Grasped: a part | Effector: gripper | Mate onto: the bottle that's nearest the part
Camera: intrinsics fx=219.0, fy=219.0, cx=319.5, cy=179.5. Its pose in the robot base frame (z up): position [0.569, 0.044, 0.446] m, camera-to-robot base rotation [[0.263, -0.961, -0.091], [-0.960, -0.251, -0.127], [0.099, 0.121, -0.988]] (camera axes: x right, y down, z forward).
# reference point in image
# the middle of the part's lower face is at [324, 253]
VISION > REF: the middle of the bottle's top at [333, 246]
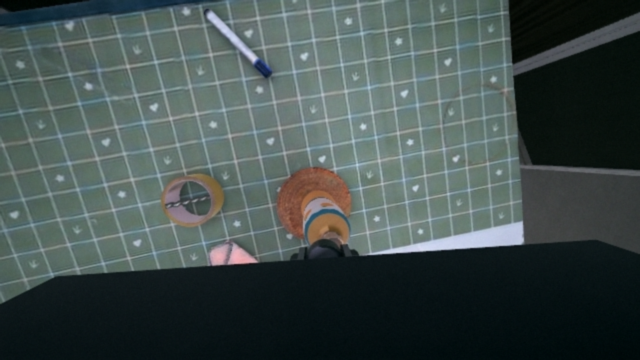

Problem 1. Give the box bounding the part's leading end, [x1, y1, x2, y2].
[307, 238, 340, 268]
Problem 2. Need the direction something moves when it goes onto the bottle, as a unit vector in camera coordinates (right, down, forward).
[-0.10, -0.12, 0.99]
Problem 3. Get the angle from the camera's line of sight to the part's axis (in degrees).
27 degrees
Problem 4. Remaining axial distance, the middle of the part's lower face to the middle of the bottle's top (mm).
44.7 mm
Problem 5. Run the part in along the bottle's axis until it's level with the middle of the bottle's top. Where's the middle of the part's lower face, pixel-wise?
[319, 235]
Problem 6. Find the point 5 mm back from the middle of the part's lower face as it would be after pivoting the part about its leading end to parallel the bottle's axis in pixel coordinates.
[324, 256]
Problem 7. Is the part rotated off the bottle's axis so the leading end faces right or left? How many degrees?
right, 4 degrees
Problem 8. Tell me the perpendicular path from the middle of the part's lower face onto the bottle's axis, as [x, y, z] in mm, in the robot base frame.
[-9.1, -18.9, 0.0]
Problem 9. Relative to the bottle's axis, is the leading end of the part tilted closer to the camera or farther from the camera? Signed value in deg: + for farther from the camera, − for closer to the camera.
0
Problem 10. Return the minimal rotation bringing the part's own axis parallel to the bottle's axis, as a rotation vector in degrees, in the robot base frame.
[4, 2, 0]
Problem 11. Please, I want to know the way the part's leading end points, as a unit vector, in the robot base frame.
[0.04, -0.06, -1.00]
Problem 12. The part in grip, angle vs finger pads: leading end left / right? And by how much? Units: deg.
Hard to tell from this view: probably between 6 degrees left and 23 degrees right. I'd look again from closer, or from another side.
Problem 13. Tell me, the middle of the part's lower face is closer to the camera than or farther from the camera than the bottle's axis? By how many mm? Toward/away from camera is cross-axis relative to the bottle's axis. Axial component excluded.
closer, 17.9 mm
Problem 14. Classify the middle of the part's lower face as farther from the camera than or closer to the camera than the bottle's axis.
closer
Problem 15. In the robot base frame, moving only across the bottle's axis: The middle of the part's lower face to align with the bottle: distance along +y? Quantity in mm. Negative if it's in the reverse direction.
-18.9
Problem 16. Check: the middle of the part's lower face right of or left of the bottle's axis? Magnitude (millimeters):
left, 11.0 mm
